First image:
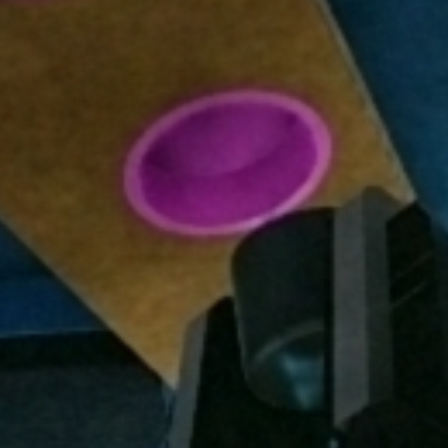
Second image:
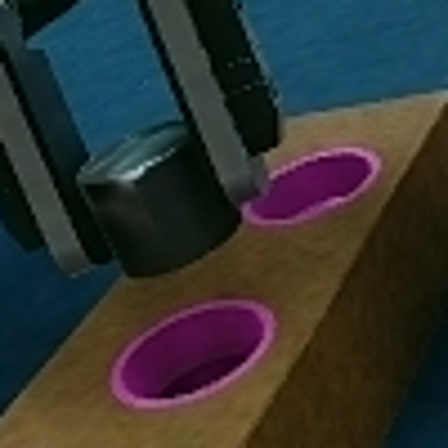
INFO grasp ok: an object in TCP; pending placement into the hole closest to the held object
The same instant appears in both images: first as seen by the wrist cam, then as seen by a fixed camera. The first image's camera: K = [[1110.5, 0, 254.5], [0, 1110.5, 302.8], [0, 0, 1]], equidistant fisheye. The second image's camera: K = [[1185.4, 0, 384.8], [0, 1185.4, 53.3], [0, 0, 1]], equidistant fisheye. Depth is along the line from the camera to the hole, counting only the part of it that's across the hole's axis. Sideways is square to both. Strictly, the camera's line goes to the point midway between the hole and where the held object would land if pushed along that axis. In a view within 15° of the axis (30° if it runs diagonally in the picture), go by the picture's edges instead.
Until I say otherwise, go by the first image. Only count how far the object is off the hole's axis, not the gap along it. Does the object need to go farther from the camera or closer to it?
Farther from the camera, by 2 mm.

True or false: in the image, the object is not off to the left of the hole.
True

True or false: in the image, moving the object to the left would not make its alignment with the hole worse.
True

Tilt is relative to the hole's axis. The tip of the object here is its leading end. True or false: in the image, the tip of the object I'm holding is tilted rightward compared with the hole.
True

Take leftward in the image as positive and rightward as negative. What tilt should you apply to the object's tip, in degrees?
5°
